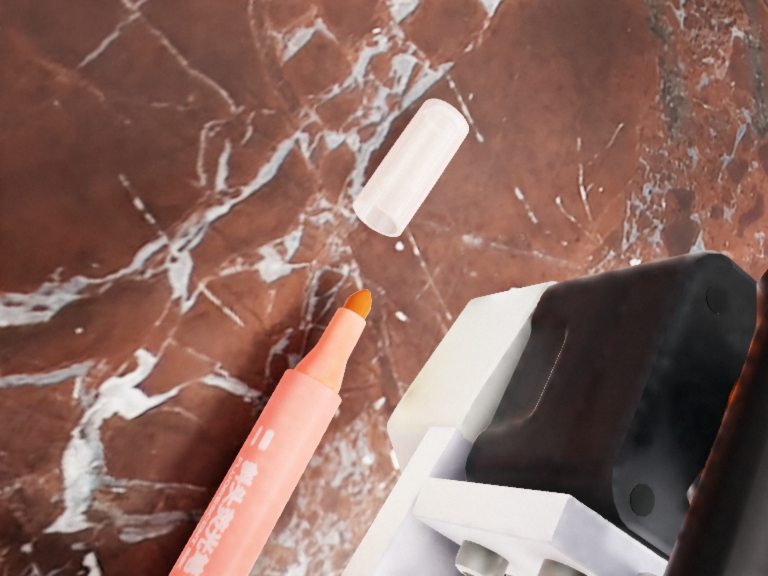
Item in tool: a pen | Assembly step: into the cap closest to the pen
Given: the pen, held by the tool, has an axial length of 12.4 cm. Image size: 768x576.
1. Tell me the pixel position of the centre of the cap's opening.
[376, 219]
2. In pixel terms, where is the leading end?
[365, 291]
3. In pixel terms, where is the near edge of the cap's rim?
[381, 211]
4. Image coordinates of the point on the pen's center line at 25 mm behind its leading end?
[316, 380]
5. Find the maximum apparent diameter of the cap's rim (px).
45
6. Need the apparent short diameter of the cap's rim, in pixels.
18
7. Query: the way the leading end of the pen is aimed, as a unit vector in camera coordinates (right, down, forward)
[0.45, -0.83, 0.33]
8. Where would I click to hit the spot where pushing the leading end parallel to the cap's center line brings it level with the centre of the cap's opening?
[404, 232]
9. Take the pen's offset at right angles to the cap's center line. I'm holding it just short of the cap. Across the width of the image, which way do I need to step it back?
To the left.
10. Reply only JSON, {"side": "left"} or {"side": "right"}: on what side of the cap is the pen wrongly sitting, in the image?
{"side": "right"}
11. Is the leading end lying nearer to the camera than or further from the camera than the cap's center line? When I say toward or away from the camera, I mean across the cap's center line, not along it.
nearer
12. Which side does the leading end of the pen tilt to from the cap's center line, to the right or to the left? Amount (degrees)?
4° left
